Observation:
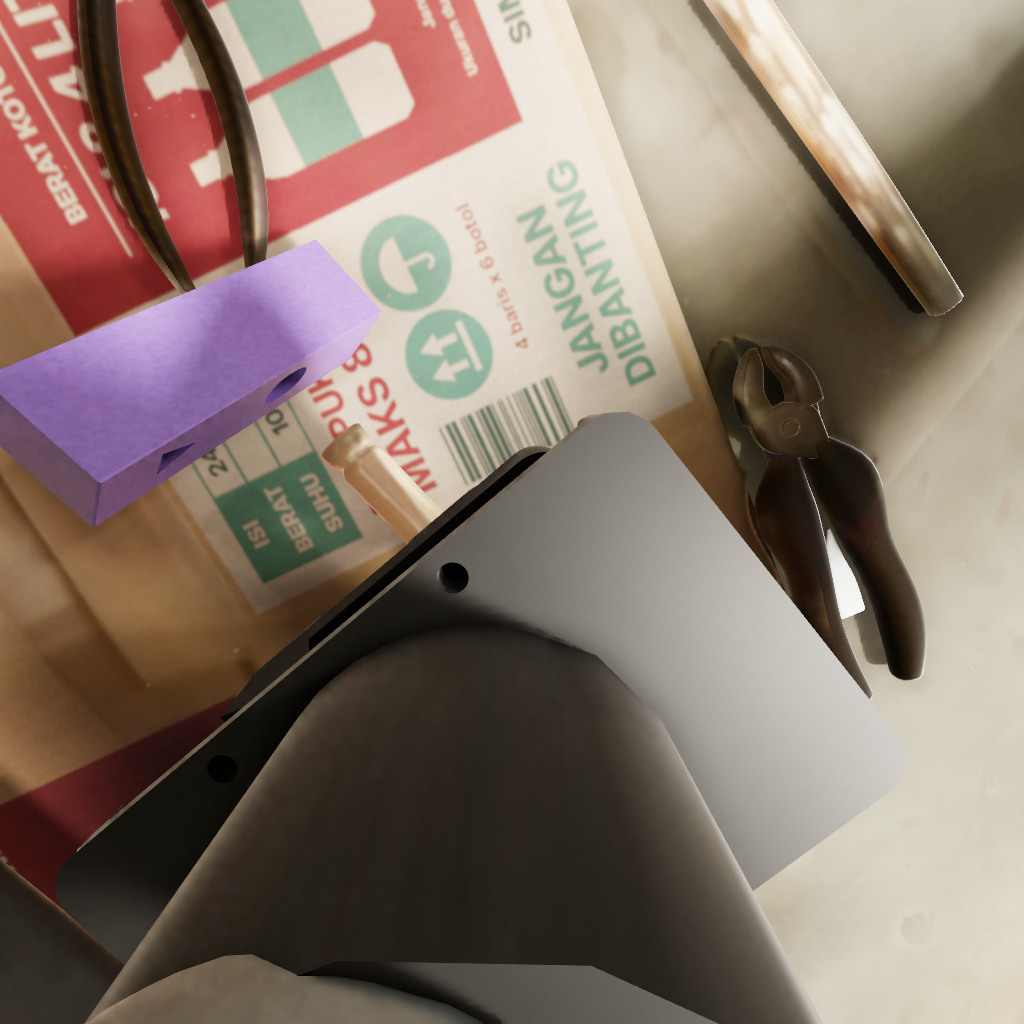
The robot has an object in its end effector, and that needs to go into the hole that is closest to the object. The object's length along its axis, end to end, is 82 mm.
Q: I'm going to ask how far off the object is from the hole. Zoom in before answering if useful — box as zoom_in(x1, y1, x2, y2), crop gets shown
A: zoom_in(210, 290, 500, 580)
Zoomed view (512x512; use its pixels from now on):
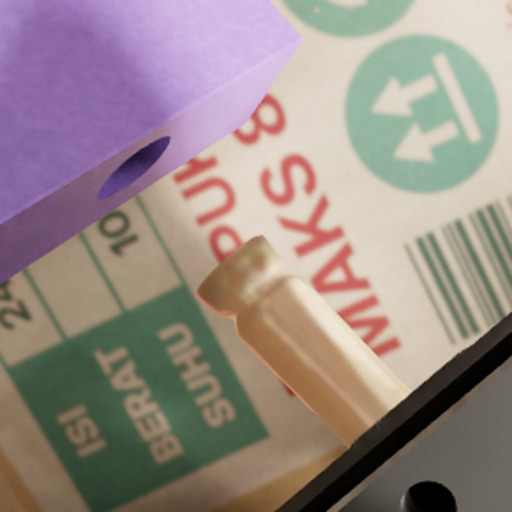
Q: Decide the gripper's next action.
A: Move the object 2.8 mm away from the camera. Then guide it straight in.
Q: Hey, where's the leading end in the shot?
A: (227, 262)
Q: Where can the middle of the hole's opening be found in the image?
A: (134, 168)
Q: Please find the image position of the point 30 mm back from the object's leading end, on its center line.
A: (352, 391)
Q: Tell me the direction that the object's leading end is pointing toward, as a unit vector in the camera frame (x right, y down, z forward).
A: [-0.67, -0.72, -0.20]
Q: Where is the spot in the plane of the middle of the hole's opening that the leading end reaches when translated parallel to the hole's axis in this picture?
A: (131, 165)
